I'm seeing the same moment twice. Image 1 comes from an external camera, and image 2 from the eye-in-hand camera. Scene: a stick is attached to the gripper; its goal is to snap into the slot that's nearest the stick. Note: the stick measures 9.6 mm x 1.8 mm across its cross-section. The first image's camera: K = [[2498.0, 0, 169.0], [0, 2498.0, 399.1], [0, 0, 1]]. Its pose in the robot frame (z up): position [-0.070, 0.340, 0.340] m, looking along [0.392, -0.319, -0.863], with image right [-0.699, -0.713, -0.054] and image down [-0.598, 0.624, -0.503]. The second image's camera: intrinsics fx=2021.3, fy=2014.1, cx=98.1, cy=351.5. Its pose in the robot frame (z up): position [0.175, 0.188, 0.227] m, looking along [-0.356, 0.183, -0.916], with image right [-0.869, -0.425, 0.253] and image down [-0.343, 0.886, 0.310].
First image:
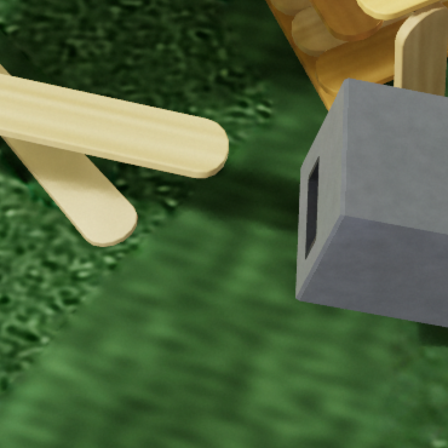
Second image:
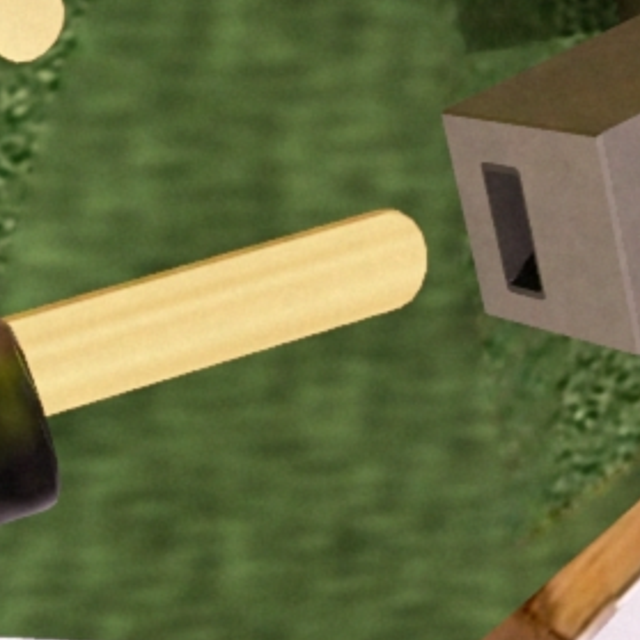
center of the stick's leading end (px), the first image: (228, 154)
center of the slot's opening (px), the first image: (312, 207)
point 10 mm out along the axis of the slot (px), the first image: (243, 194)
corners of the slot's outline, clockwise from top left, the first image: (318, 160), (315, 235), (305, 255), (308, 180)
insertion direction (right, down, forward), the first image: [0.97, 0.17, 0.17]
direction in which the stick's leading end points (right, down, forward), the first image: [0.98, 0.21, 0.00]
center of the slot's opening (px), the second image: (513, 231)
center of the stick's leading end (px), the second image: (422, 248)
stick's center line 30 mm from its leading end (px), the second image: (141, 332)
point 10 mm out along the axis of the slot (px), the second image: (437, 270)
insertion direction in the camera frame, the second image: [0.82, -0.41, 0.39]
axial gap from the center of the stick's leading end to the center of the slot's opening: 13.2 mm
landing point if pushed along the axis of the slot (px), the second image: (524, 196)
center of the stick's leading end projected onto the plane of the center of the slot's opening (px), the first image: (318, 171)
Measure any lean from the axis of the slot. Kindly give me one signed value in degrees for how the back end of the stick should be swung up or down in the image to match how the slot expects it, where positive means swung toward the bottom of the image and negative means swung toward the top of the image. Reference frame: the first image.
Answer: +2°
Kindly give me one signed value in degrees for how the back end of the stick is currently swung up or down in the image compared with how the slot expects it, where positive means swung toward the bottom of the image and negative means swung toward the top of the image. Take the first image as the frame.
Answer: -2°
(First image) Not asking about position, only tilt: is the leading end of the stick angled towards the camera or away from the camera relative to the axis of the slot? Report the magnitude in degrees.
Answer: towards, 10°
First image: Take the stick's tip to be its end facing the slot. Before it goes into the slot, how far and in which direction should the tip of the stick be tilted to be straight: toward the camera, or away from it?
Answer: 10° away from the camera
